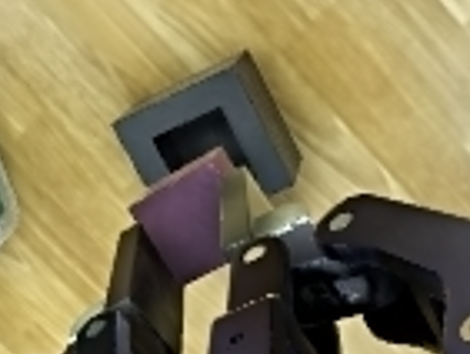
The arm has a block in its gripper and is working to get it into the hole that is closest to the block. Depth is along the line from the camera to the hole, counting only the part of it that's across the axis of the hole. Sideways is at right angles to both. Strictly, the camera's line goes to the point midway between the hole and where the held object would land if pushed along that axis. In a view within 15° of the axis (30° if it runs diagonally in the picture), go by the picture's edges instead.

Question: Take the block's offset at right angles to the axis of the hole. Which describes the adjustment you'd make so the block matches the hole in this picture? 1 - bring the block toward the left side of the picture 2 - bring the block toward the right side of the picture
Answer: 1

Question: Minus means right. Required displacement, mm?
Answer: 7.9 mm

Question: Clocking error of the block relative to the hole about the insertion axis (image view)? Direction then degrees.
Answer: CCW 4 deg

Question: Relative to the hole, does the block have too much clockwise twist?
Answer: No.

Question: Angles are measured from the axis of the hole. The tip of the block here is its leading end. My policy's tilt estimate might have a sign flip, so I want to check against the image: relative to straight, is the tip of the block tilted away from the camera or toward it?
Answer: The tip is tilted away from the camera.
